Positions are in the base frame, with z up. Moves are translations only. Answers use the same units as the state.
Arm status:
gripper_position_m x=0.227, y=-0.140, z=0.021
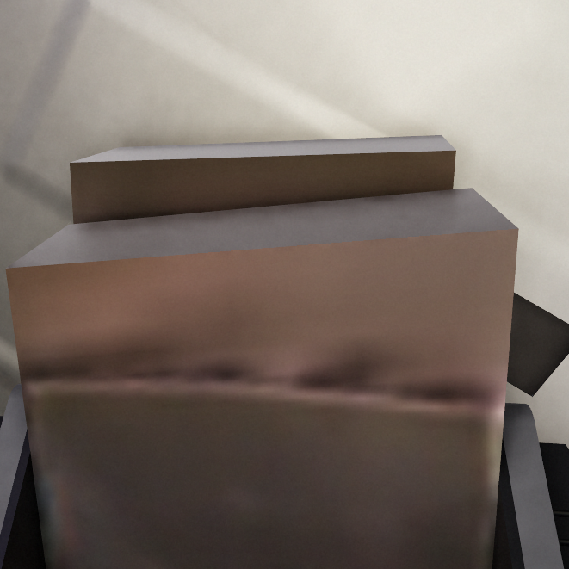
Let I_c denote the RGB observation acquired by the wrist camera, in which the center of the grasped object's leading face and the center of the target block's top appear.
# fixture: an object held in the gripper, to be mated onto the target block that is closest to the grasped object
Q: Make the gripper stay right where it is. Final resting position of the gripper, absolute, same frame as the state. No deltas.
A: x=0.227, y=-0.140, z=0.021

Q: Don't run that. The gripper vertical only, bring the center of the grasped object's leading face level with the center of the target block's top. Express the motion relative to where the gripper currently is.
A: x=0.000, y=0.000, z=-0.006
